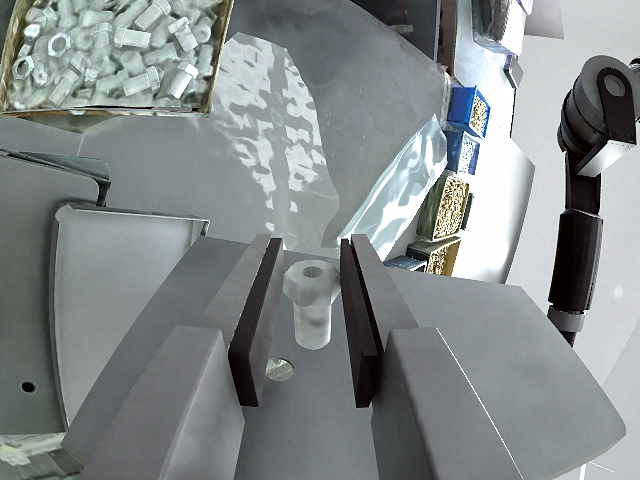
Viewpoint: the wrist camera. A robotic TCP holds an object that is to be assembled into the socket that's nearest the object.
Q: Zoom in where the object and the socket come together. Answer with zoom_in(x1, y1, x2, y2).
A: zoom_in(180, 240, 390, 450)
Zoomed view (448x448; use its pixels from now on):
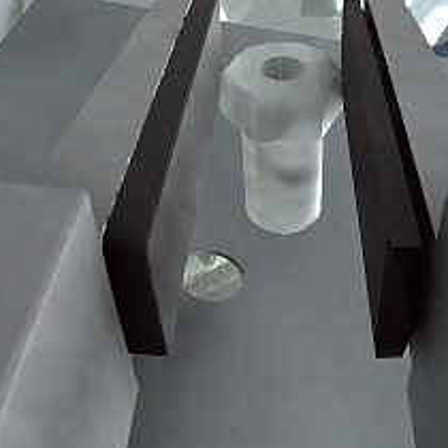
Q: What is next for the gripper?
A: Tilt the object's tail end 10° right, pivoting on its leading end. Shift the object 9.2 mm left and 1.1 mm away from the camera. Then push it straight in.
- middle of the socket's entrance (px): (210, 275)
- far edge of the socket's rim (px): (216, 251)
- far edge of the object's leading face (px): (286, 185)
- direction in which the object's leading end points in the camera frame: [-0.01, 0.90, 0.44]
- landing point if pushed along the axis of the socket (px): (262, 291)
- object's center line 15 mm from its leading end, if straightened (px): (302, 132)
